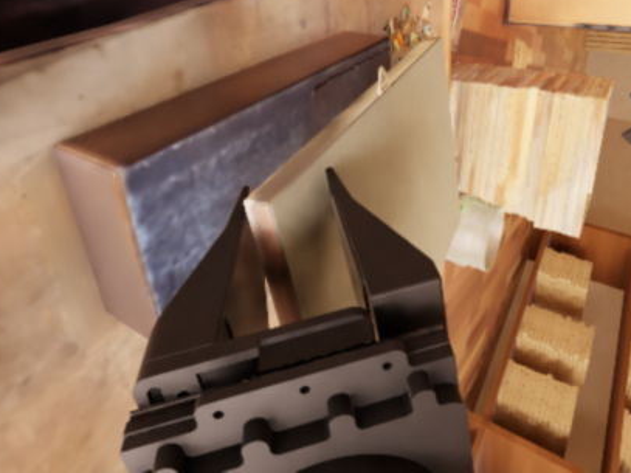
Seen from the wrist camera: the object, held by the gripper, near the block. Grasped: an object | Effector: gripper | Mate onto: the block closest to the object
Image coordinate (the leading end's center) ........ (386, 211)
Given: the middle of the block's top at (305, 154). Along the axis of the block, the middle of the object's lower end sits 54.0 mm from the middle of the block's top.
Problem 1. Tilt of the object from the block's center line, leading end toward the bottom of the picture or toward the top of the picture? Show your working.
Leading end at (386, 211)
10 mm back along its center line: (401, 213)
If it were straight, that would be at (400, 216)
The difference has a component of 3.0 px toward the top of the picture
At about 1.67 px/mm, that's 3.0 / 1.67 = 1.8 mm
Its tail end leans asin(1.8 / 10) = 10° that way, so its leading end points toward the bottom of the picture
Answer: Down
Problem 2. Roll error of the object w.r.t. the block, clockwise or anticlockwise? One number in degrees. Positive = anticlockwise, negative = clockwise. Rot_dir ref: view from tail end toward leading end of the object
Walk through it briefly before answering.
Across its leading end, its midline runs from (365, 90) to (403, 311)
Matched to the block, that would run from (367, 89) to (402, 313)
So it's rolled about 1° anticlockwise
Answer: 1
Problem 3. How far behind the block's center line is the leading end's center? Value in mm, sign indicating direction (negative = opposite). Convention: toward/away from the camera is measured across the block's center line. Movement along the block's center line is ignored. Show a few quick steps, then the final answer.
Leading end at (386, 211), block at (305, 154)
Gap along the axis ≈ 54.0 mm
Pushed straight on, it lands at (316, 188)
Its miss has a component of 20.9 px away from the viewer
Scale that way ≈ 0.84 px/mm
Offset = 20.9 / 0.84 = 24.9 mm
Answer: 24.9
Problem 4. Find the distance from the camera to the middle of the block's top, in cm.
30.2 cm
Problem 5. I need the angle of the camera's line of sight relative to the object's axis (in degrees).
67°
